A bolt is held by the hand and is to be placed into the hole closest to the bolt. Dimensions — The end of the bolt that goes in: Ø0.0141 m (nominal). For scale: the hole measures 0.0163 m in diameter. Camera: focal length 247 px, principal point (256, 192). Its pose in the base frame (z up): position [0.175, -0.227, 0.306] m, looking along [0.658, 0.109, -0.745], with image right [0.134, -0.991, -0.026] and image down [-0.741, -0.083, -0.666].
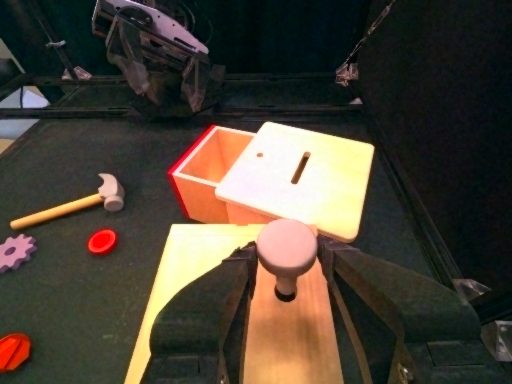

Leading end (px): (286, 285)
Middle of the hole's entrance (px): (285, 290)
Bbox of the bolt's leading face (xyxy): [276, 276, 296, 295]
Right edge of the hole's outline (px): (297, 292)
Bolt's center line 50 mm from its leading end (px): (286, 246)
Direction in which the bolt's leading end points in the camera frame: [0.08, 0.71, 0.70]
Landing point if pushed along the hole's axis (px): (285, 286)
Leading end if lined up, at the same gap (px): (286, 288)
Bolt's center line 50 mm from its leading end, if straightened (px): (292, 251)
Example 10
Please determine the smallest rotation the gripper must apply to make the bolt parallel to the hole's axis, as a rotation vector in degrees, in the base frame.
[4, -3, 0]
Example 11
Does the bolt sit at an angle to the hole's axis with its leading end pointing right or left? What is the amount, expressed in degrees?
Right, 4 degrees
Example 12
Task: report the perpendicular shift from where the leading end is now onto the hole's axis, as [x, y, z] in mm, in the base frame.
[-2.3, -0.1, 0.0]
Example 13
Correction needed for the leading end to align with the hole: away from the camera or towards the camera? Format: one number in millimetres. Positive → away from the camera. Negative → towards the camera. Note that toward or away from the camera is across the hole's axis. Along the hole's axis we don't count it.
-2.3
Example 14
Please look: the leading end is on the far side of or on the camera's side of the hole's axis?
Far side
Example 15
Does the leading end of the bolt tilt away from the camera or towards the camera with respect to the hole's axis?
Towards
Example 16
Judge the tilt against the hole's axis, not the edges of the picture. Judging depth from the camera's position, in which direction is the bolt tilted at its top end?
Away from the camera's position
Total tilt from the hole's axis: 5 degrees
